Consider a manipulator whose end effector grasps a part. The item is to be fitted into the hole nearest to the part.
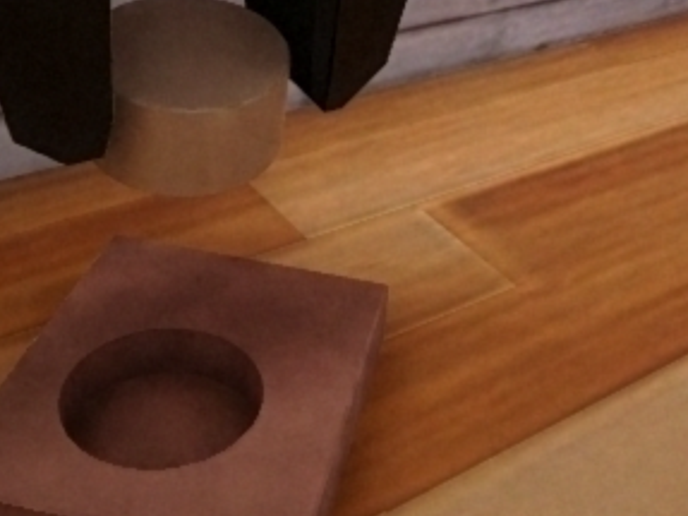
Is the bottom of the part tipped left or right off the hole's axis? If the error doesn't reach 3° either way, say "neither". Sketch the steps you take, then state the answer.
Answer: Bottom at (183, 133)
10 mm back along its center line: (186, 74)
If it were straight, that would be at (183, 68)
The difference has a component of 2.4 px right
At about 7.65 px/mm, that's 2.4 / 7.65 = 0.3 mm
Its top leans asin(0.3 / 10) = 2° that way, so its bottom points left
Answer: neither

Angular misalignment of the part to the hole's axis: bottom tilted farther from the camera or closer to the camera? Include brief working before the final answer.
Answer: If it were straight, the part would be seen about 61° from end-on
It's seen about 51° from end-on
Its top leans 61 - 51 = 10° closer to the camera, so its bottom points farther from the camera
Answer: farther

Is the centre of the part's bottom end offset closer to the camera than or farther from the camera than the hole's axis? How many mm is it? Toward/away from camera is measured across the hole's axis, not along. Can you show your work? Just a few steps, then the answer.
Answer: Bottom at (183, 133), hole at (163, 393)
Gap along the axis ≈ 32.2 mm
Pushed straight in, it lands at (183, 318)
Its miss has a component of 73.4 px farther from the camera
Scale that way ≈ 4.63 px/mm
Offset = 73.4 / 4.63 = 15.9 mm
Answer: farther, 15.9 mm

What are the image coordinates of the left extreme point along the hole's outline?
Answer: (58, 399)

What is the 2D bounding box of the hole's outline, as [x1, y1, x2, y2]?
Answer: [58, 328, 263, 469]

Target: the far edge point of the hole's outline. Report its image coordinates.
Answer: (163, 328)

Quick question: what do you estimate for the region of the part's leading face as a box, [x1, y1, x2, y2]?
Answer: [81, 75, 280, 199]

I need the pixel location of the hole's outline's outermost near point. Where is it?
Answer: (162, 469)

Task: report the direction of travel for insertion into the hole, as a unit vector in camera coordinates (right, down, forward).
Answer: [-0.10, 0.89, 0.45]

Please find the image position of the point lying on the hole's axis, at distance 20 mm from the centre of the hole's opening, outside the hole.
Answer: (162, 275)

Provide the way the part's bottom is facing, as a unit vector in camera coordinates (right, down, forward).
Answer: [-0.16, 0.80, 0.58]
